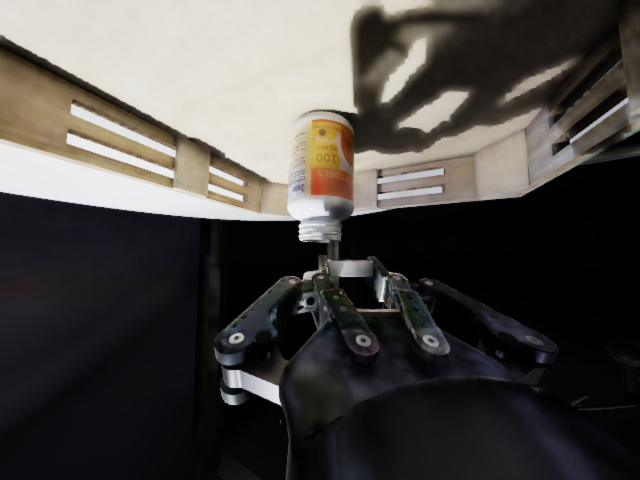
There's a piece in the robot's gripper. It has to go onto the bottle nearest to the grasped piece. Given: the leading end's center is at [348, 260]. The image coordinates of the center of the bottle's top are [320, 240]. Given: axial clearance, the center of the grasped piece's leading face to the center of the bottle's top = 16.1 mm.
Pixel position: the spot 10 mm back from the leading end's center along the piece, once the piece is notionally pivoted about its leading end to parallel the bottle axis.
[348, 272]

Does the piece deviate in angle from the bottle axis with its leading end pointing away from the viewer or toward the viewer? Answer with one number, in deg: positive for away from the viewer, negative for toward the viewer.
-1

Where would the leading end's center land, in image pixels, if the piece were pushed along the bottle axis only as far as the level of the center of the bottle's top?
[348, 241]

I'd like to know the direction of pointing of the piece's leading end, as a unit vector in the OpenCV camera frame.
[0.02, -1.00, 0.07]

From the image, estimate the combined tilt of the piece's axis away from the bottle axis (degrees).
1
